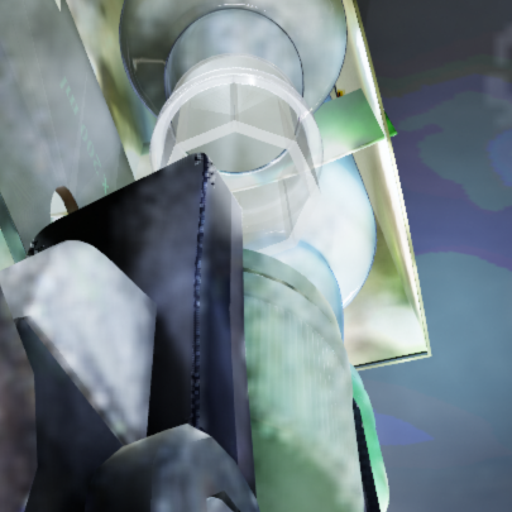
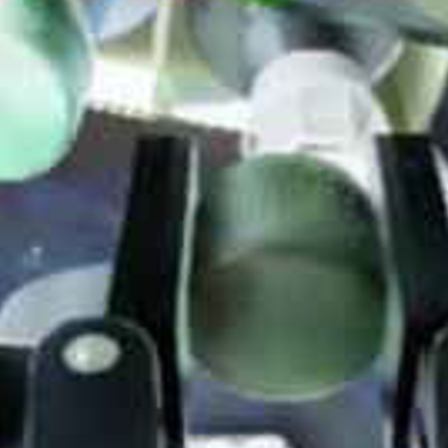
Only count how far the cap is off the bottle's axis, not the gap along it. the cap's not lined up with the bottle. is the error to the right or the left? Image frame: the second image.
to the left
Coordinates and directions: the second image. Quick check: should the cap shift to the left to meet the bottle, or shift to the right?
It should shift to the right.
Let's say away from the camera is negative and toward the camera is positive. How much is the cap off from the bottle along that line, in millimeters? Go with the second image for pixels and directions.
+5.9 mm
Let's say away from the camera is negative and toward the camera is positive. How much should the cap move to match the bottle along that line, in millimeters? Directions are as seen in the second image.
-5.9 mm
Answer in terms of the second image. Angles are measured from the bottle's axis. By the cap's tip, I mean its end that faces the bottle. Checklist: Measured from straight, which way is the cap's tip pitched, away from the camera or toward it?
The tip is pitched 4.0° away from the camera.
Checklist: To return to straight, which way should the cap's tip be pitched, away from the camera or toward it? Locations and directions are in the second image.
The tip should be pitched 4.0° toward the camera.
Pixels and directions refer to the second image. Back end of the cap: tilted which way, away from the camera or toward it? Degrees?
Toward the camera, 4.0°
